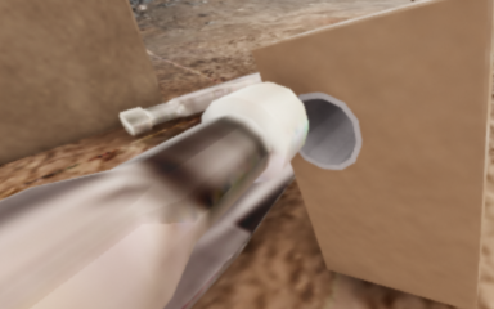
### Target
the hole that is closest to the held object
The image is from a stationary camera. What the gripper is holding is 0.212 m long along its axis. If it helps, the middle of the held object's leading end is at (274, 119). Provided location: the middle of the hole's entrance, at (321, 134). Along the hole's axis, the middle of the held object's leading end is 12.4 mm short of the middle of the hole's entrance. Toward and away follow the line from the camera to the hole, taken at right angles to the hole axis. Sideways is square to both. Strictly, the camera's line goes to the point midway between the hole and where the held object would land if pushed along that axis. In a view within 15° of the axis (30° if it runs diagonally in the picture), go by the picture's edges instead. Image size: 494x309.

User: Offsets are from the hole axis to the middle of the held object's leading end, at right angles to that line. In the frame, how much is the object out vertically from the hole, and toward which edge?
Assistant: 11.1 mm, toward the top edge
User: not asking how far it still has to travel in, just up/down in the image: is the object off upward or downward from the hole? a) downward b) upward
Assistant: b
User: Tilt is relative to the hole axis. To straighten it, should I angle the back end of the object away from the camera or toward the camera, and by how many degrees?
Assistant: Away from the camera, 13.4 degrees
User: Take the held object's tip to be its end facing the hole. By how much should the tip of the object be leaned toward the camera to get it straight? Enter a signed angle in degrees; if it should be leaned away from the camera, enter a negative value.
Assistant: 13.4°
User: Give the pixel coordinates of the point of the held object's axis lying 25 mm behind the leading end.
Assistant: (217, 163)
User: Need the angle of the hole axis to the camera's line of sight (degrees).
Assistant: 40.0
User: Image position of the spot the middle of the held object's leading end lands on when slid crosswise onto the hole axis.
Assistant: (299, 153)
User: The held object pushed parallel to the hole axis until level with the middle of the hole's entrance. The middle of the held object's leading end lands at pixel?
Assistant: (300, 103)
